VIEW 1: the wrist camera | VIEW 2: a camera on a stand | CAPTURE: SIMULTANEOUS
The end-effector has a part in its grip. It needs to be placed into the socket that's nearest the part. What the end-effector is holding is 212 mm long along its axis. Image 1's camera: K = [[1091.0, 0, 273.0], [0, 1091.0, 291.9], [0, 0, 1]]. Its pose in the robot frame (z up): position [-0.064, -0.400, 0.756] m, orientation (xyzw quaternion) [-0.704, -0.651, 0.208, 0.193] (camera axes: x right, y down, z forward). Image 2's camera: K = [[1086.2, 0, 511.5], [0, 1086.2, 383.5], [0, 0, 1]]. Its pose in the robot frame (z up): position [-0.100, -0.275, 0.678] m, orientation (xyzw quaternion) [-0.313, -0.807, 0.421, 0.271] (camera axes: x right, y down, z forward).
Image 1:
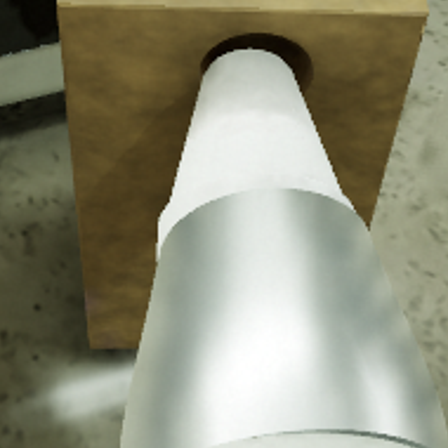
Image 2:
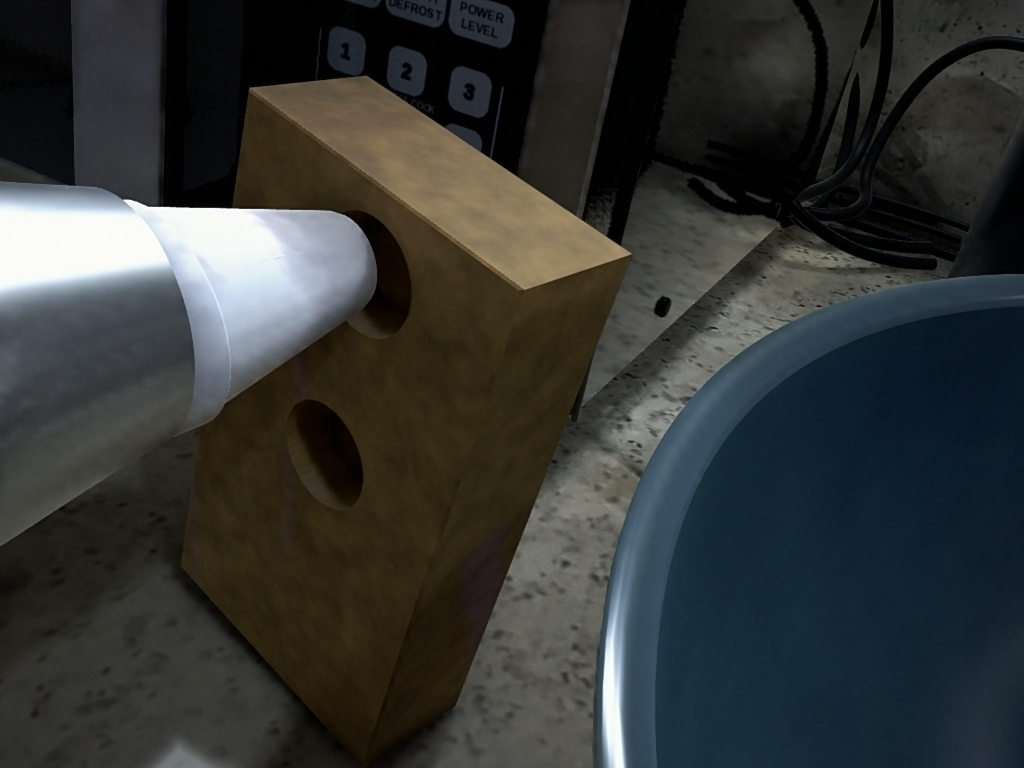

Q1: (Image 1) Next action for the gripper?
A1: Move the part 1.7 mm right and 2.6 mm to the far side. Then guide it straight in.

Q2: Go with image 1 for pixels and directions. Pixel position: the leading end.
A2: (247, 73)

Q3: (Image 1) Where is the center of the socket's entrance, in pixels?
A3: (256, 74)

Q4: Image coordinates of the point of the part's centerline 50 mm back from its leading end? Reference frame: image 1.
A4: (263, 280)

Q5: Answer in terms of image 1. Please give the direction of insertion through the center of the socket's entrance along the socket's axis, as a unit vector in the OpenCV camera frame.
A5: [-0.07, -0.84, 0.54]

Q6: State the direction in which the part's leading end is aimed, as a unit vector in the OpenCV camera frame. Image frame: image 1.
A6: [-0.07, -0.84, 0.54]

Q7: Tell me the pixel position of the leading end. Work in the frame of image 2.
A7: (351, 260)

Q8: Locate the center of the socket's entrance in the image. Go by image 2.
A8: (365, 275)

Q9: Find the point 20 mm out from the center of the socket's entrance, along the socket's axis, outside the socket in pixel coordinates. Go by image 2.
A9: (273, 300)

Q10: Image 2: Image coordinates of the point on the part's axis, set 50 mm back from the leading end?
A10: (84, 330)

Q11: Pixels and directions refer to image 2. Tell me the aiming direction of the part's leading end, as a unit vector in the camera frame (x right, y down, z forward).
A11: [0.66, -0.28, 0.70]

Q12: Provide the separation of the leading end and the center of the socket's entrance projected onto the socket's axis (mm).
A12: 2.1 mm

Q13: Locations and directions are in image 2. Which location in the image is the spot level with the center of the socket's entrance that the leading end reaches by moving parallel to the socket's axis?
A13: (360, 258)

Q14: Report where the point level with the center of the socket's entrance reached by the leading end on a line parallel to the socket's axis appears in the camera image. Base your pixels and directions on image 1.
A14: (247, 65)
